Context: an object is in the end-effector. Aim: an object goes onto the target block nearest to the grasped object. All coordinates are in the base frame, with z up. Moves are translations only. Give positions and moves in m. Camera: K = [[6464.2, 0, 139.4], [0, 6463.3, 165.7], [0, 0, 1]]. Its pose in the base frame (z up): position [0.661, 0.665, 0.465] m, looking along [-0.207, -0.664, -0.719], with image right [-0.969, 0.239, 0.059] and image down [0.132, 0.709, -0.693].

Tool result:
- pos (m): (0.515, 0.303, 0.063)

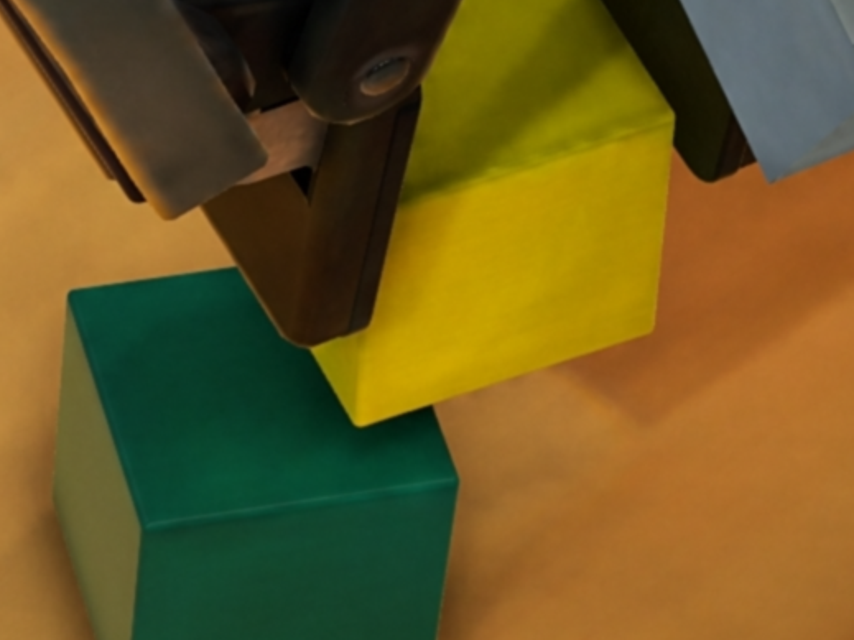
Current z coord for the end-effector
0.063 m
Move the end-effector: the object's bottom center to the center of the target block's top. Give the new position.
(0.532, 0.307, 0.055)
